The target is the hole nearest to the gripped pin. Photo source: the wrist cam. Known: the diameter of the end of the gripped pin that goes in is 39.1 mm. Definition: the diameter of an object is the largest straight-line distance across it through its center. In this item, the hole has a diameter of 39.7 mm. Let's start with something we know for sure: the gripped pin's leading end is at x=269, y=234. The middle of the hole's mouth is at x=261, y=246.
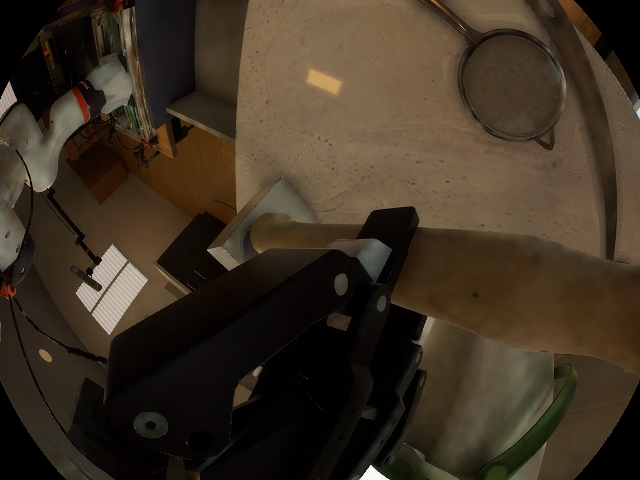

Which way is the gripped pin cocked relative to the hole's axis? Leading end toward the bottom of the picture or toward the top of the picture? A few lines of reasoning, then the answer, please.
Leading end at x=269, y=234
50 mm back along its center line: x=298, y=240
If it were straight, that would be at x=305, y=225
The difference has a component of 13.4 px toward the bottom of the picture
At about 1.38 px/mm, that's 13.4 / 1.38 = 9.7 mm
Its tail end leans asin(9.7 / 50) = 11° that way, so its leading end points toward the top of the picture
So: Up
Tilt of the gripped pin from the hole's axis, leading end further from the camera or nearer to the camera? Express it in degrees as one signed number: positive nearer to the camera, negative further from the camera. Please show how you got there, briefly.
Leading end at x=269, y=234
50 mm back along its center line: x=298, y=240
If it were straight, that would be at x=305, y=225
The difference has a component of 8.7 px nearer to the camera
At about 1.05 px/mm, that's 8.7 / 1.05 = 8.3 mm
Its tail end leans asin(8.3 / 50) = 10° that way, so its leading end points further from the camera
So: -10
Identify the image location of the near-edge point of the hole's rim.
x=243, y=250
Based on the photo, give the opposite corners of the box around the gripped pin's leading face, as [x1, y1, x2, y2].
[249, 212, 287, 255]
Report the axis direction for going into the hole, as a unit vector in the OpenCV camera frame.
[-0.69, 0.10, 0.71]
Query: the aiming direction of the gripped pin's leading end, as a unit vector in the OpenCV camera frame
[-0.59, -0.12, 0.80]
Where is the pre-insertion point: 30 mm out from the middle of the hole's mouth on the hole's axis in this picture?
x=278, y=243
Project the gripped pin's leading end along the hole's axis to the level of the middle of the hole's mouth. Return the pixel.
x=257, y=236
